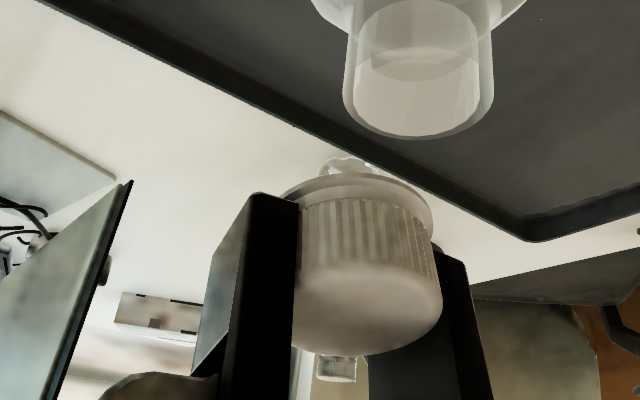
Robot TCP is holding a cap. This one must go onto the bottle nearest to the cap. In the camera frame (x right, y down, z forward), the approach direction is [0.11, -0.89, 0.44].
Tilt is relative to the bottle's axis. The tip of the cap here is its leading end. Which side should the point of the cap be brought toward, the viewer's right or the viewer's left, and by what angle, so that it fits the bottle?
The viewer's right, 9°

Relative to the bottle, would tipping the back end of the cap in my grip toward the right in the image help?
No

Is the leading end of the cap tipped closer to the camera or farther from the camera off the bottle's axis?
farther

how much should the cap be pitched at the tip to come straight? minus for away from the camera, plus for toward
+14°

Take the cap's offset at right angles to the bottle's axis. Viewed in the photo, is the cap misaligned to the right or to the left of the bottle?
Left

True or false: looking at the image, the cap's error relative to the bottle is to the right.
False

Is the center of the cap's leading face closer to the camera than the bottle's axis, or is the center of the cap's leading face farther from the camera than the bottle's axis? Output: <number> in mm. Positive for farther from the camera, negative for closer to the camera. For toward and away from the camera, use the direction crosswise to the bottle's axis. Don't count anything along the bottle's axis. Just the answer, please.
2

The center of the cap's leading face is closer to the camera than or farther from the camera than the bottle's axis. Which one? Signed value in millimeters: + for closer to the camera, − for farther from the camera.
-2
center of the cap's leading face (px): (347, 229)
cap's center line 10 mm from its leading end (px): (350, 281)
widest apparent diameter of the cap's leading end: 169 px
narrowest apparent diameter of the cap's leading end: 105 px
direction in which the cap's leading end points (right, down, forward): [-0.03, -0.75, 0.66]
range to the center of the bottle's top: 9.5 cm
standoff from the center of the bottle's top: 25 mm
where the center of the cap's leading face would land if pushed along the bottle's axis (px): (359, 105)
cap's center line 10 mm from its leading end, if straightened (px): (341, 288)
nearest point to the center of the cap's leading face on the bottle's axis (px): (409, 229)
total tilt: 17°
